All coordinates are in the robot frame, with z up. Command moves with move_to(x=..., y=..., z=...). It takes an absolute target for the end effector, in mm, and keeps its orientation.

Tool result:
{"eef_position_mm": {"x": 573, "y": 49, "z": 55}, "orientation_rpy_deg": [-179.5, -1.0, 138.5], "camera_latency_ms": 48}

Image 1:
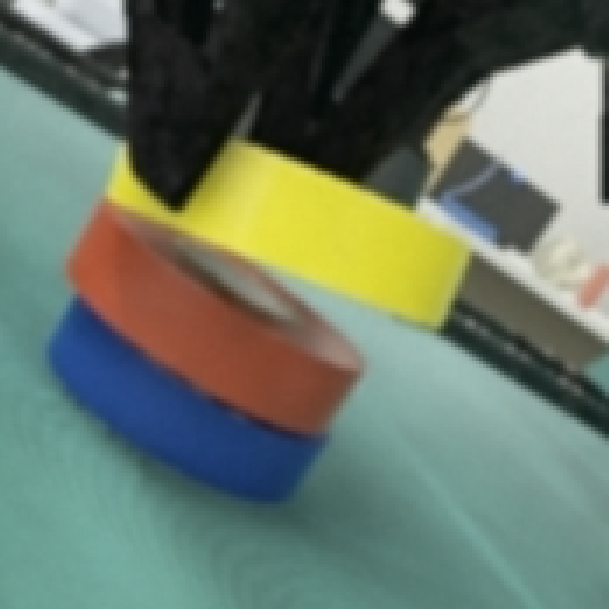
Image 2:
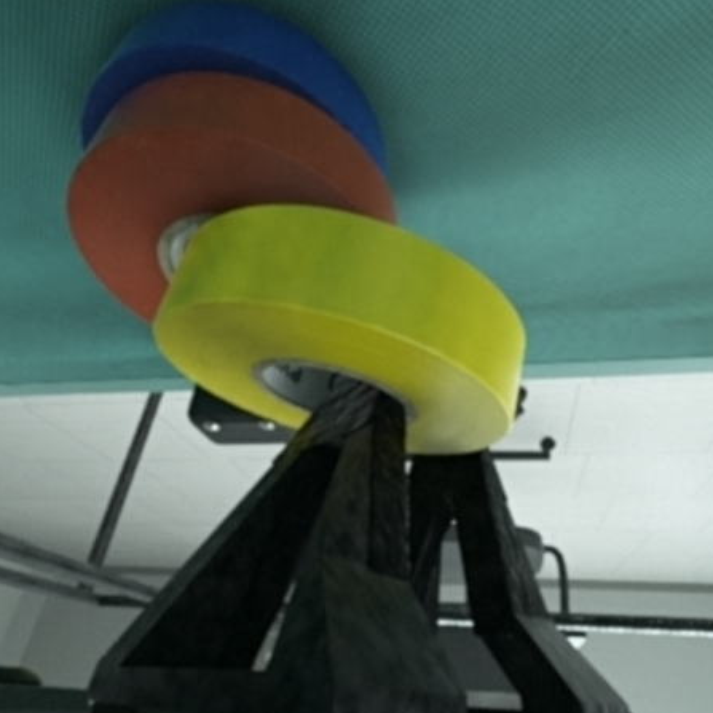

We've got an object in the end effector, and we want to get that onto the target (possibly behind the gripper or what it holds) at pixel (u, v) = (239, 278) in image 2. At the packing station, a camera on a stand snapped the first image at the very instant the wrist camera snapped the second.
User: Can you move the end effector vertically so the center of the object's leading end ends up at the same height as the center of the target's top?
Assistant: move_to(x=573, y=49, z=44)
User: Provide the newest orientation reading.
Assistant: [-179.5, -1.0, 138.5]
